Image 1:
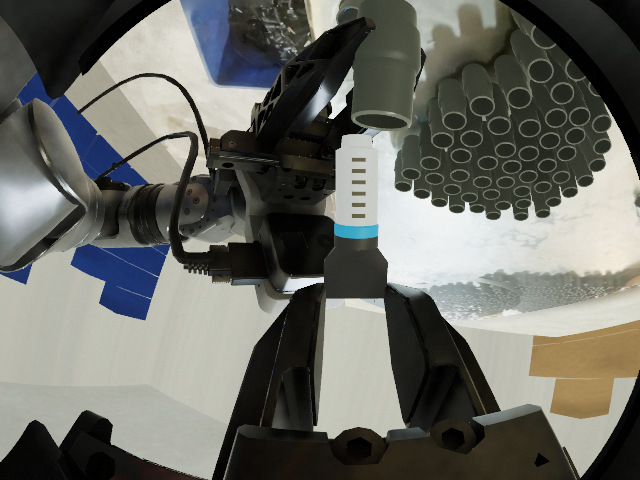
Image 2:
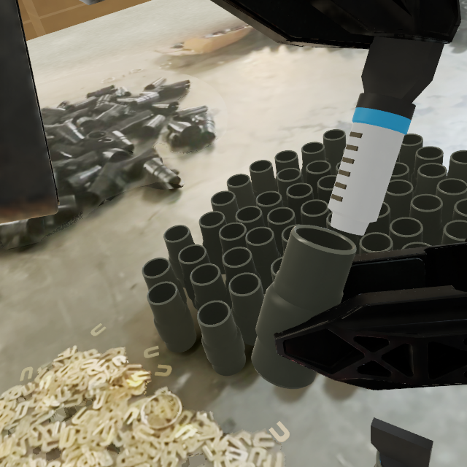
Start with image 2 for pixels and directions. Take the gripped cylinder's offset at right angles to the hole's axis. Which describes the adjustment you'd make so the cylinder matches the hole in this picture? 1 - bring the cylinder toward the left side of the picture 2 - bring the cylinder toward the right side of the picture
1
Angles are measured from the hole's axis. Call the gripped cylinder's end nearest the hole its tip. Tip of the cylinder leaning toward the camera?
Yes
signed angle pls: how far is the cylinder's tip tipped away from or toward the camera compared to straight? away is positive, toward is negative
-7°
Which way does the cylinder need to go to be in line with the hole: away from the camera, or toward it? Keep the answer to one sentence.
It needs to go away from the camera.
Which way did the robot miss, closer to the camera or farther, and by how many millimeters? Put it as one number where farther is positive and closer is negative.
-5.4 mm
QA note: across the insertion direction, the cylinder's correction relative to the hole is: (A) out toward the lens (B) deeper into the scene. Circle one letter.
B
